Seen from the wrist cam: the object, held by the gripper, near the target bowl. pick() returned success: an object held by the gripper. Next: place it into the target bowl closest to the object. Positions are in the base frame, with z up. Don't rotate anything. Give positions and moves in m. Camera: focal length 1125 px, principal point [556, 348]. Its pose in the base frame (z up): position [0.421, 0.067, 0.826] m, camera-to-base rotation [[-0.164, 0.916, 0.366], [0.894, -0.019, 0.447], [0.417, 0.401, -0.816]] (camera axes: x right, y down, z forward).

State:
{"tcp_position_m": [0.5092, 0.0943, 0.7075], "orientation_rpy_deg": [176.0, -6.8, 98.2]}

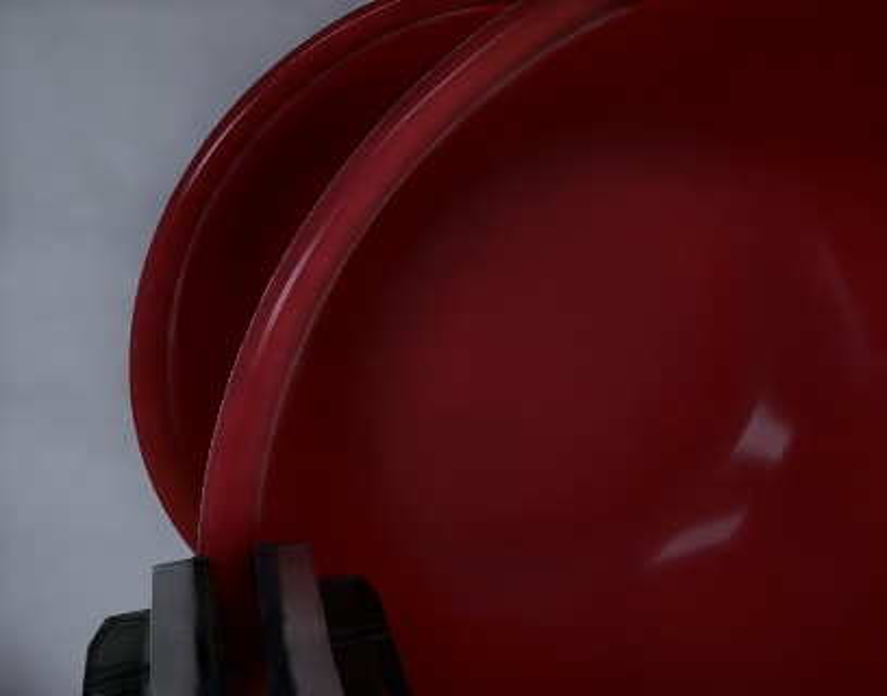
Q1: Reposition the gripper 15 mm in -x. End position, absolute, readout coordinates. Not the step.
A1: [0.4942, 0.0943, 0.7075]
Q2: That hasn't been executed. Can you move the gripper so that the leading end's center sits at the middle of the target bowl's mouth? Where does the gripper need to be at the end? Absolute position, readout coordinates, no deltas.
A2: [0.5208, 0.0986, 0.6773]
